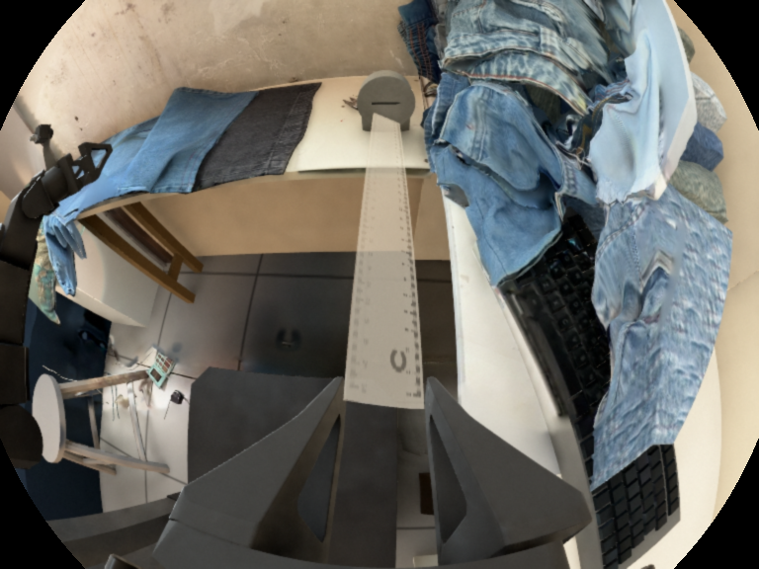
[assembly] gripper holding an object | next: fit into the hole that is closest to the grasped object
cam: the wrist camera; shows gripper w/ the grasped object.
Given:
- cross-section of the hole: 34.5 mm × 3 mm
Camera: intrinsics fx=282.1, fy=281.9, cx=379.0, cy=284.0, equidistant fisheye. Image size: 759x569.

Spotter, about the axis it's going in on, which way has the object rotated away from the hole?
Clockwise

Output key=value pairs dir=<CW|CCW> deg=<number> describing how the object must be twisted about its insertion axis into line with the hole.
dir=CCW deg=25

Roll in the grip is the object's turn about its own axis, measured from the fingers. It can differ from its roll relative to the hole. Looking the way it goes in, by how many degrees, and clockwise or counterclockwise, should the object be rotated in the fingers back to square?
It should be rotated 26° counterclockwise back to square.

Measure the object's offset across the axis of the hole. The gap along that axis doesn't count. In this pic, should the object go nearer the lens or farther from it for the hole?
Nearer
